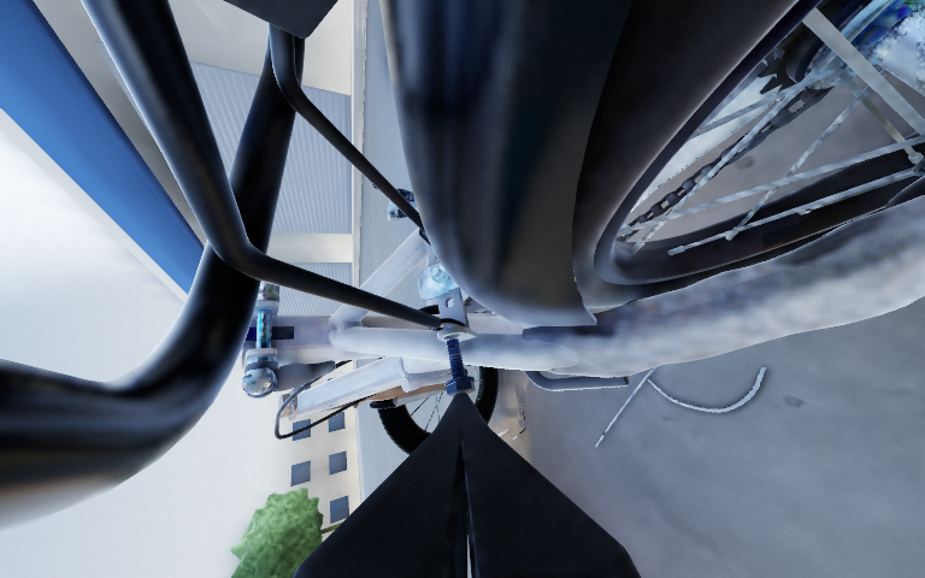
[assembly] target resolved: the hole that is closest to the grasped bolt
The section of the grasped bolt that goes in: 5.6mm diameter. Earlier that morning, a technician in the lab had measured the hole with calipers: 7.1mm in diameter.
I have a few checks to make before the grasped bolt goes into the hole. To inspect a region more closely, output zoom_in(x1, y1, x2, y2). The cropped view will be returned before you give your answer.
zoom_in(400, 300, 530, 430)
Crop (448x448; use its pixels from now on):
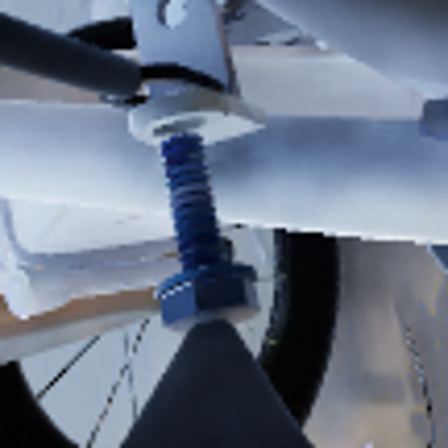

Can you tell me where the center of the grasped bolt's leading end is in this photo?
[181, 142]

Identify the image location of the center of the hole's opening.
[179, 126]

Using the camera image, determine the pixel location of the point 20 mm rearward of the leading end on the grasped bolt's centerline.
[210, 305]

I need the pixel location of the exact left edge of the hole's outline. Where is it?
[151, 132]

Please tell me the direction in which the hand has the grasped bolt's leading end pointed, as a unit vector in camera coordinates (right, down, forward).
[-0.19, -0.83, 0.53]

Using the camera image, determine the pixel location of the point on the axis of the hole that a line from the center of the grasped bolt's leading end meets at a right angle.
[182, 143]

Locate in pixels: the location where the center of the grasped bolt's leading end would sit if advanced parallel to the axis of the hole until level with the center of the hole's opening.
[177, 126]

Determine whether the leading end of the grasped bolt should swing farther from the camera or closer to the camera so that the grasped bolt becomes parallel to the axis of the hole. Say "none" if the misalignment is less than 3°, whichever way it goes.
Closer
